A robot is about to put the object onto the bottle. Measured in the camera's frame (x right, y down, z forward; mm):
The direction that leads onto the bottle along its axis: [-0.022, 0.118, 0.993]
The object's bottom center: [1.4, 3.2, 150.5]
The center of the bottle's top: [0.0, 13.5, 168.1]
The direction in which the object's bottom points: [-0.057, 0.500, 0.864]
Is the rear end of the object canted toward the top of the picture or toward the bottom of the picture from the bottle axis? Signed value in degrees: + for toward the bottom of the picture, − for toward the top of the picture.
-23.2
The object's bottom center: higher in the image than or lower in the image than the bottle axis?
Higher
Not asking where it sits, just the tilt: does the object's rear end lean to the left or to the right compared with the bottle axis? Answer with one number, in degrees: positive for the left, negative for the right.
-2.1
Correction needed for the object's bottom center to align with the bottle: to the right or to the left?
Left
